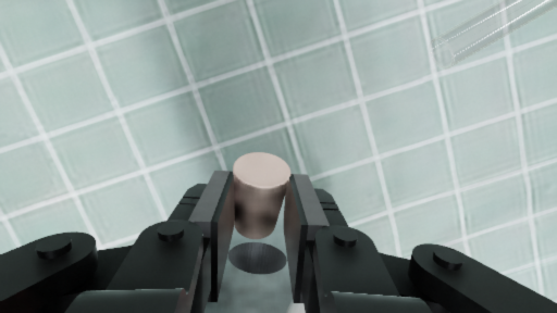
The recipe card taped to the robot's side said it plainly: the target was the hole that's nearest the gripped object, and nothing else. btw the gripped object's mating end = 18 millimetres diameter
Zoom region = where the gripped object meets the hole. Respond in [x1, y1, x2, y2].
[130, 103, 340, 313]
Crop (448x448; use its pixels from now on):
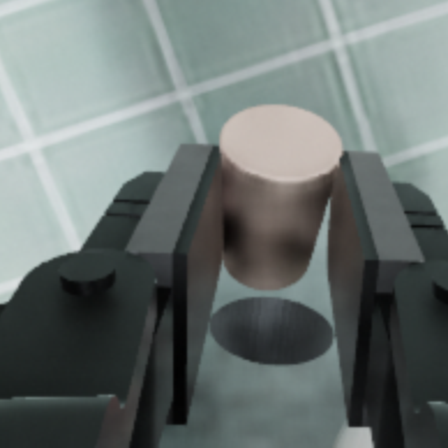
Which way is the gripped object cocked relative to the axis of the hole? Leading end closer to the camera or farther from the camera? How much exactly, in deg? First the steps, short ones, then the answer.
If it were straight, the gripped object would be seen about 65° from end-on
It's seen about 42° from end-on
Its tail end leans 65 - 42 = 23° closer to the camera, so its leading end points farther from the camera
Answer: Farther, 23°
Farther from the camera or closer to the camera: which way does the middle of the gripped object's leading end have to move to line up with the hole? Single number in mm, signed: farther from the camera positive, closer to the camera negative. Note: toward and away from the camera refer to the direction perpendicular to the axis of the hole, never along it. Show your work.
Leading end at (265, 256), hole at (272, 327)
Gap along the axis ≈ 9.8 mm
Pushed straight in, it lands at (259, 305)
Its miss has a component of 20.4 px farther from the camera
Scale that way ≈ 2.94 px/mm
Offset = 20.4 / 2.94 = 6.9 mm
Answer: -6.9
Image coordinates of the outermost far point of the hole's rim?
(275, 297)
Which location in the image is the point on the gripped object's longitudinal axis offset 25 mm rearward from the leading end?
(280, 148)
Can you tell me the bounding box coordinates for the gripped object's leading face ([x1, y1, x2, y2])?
[220, 223, 310, 293]
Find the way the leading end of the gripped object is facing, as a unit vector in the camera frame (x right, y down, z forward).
[-0.14, 0.81, 0.58]
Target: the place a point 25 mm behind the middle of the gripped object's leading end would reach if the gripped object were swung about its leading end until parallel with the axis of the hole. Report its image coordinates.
(282, 121)
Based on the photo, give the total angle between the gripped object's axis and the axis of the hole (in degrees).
24°
